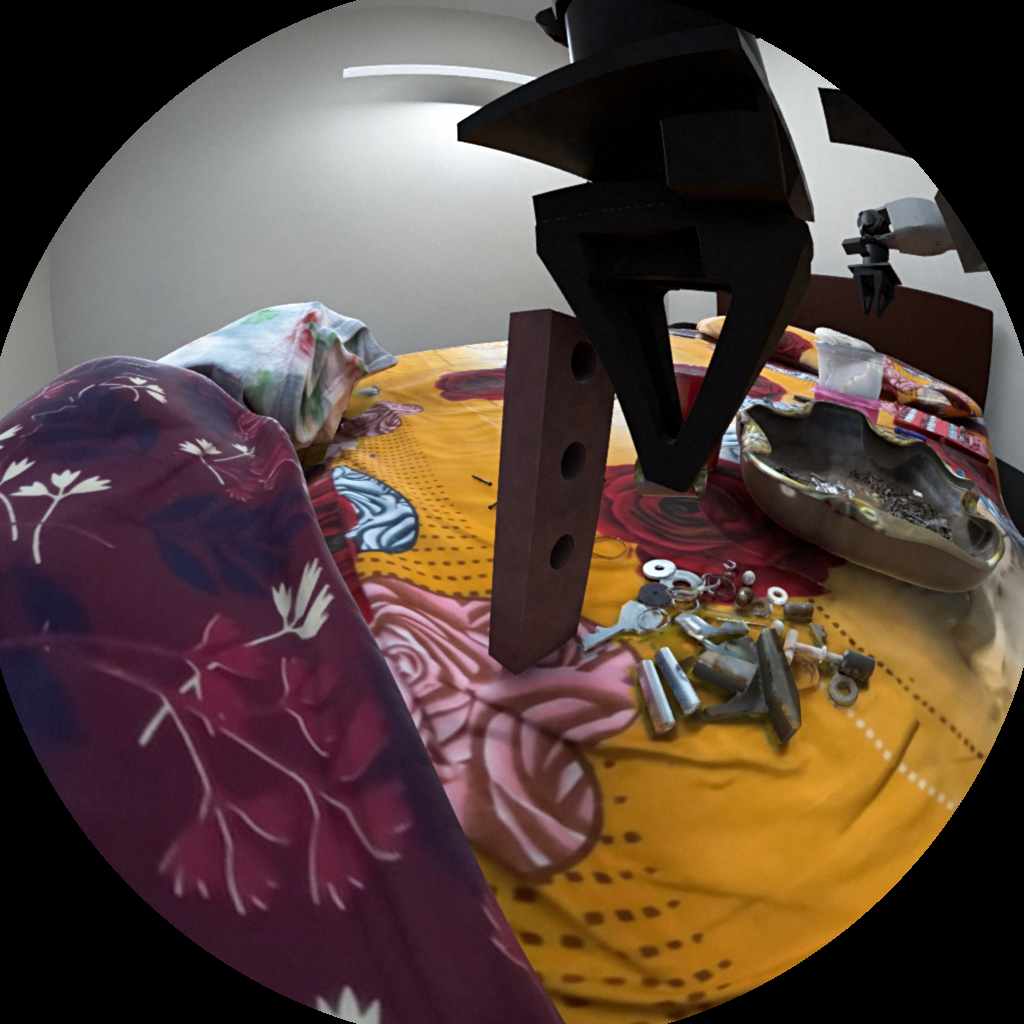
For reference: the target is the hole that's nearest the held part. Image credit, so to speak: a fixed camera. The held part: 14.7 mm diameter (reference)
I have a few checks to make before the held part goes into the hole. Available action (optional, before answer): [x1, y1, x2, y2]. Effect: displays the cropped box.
[530, 370, 690, 530]
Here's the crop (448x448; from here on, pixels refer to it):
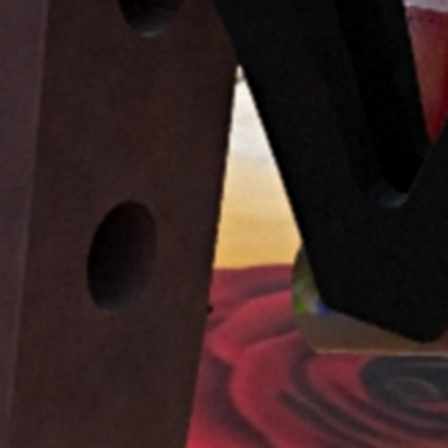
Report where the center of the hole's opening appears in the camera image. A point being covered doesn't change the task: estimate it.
[123, 257]
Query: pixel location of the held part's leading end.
[321, 290]
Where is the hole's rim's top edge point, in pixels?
[137, 201]
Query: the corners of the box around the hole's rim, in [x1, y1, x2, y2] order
[86, 200, 157, 313]
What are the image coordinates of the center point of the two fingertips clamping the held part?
[399, 297]
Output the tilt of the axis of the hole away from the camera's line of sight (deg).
55
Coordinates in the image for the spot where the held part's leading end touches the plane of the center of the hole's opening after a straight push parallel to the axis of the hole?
[125, 238]
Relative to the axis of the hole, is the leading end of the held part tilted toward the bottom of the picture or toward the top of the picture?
down
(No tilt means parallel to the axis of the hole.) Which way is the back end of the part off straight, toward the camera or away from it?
Toward the camera, by 7°.
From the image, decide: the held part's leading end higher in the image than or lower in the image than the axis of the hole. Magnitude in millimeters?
2.6 mm higher
